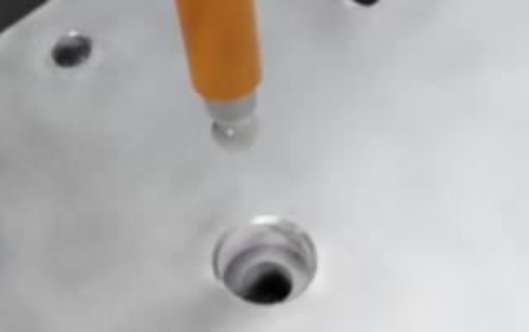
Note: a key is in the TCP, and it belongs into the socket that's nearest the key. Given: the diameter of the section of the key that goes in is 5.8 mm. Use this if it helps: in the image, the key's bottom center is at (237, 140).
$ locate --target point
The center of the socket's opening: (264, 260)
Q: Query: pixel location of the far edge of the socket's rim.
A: (258, 220)

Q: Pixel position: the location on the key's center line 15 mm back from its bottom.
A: (222, 52)

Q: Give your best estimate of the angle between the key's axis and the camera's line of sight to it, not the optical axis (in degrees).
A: 39 degrees

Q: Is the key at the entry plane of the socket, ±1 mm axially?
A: no

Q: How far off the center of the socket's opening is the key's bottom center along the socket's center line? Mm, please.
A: 21.0 mm

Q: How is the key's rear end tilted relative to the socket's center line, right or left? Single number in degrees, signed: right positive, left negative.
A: 0

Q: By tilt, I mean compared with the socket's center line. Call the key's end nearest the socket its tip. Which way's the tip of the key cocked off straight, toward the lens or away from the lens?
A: Toward

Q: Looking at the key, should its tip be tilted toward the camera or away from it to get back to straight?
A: away

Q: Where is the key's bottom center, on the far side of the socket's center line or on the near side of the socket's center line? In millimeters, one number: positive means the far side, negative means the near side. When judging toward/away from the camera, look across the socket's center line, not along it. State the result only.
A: +4.9

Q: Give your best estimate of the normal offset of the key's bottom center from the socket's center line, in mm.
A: 5.0 mm
